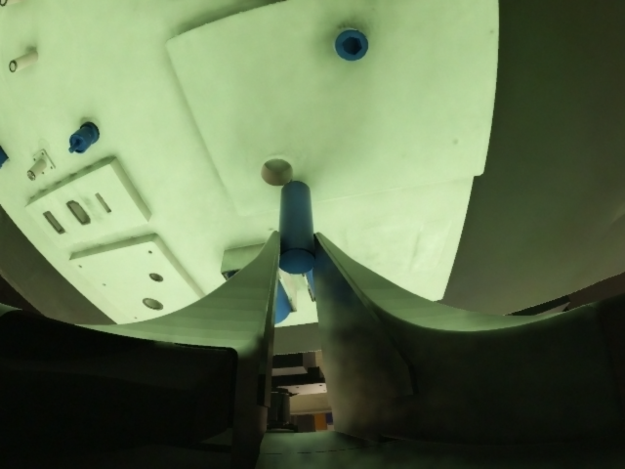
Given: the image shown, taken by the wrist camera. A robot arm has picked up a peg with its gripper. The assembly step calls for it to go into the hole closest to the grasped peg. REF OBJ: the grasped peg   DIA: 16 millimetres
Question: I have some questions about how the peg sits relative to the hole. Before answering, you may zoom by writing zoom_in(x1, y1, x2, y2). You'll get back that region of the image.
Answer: zoom_in(200, 120, 370, 290)
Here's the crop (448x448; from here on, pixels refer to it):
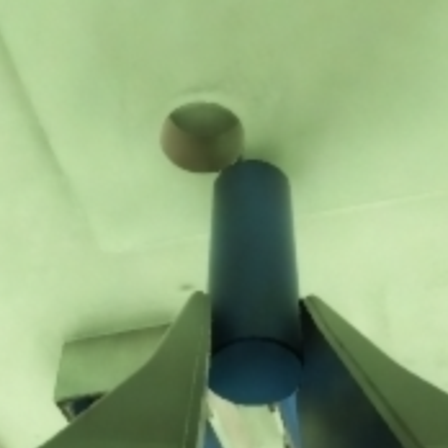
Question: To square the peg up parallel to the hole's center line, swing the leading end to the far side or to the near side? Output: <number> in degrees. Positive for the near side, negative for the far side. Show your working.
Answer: If it were straight, the peg would be seen about 37° from end-on
It's seen about 34° from end-on
Its back end leans 37 - 34 = 3° to the near side, so its leading end points to the far side
Final answer: 3
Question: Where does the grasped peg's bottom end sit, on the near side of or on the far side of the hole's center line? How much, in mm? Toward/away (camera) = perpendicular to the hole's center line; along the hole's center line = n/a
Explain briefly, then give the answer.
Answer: Leading end at (251, 191), hole at (202, 138)
Gap along the axis ≈ 2.7 mm
Pushed straight in, it lands at (251, 183)
Its miss has a component of 43.7 px to the far side
Scale that way ≈ 4.07 px/mm
Offset = 43.7 / 4.07 = 10.7 mm
Final answer: far side, 10.7 mm
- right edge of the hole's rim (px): (245, 140)
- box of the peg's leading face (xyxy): [212, 158, 291, 223]
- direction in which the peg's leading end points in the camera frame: [-0.05, -0.67, 0.74]
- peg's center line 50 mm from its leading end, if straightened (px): (255, 385)
